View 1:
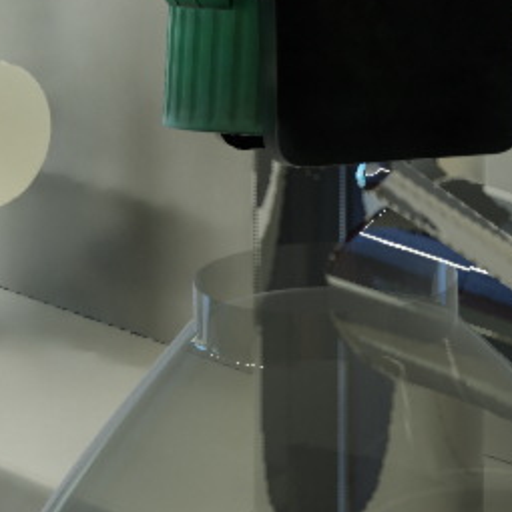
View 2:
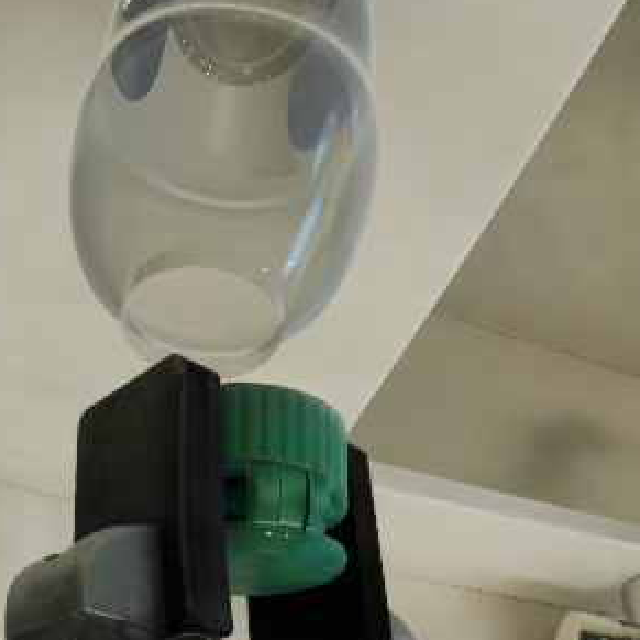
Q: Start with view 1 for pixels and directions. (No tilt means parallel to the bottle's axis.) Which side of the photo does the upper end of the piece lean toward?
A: The right.

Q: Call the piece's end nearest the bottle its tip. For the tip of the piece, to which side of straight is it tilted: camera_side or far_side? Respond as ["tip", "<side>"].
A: ["tip", "camera_side"]

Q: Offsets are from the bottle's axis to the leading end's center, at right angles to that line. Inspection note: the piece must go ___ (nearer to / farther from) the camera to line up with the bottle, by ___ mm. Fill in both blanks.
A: Nearer to, 13 mm

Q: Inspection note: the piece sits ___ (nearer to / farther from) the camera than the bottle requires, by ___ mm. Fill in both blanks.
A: Farther from, 13 mm

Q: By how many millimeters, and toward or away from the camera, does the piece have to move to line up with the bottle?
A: 13 mm toward the camera.
